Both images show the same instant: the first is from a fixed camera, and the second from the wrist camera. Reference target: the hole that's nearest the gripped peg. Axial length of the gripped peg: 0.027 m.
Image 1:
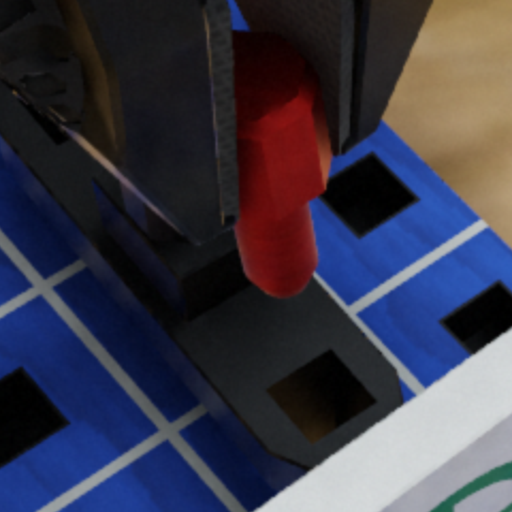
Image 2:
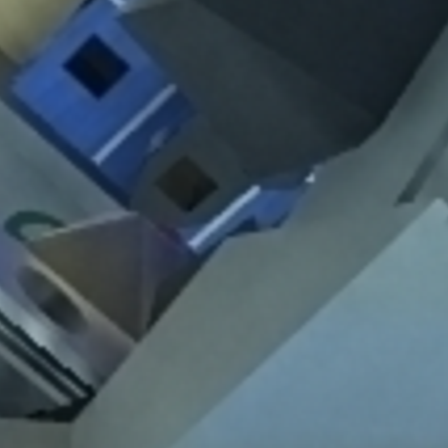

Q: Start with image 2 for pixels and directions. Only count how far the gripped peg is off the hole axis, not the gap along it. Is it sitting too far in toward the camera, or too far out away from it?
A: Too far in toward the camera
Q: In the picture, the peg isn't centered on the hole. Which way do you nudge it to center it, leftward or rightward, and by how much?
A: Rightward, 0.7 mm
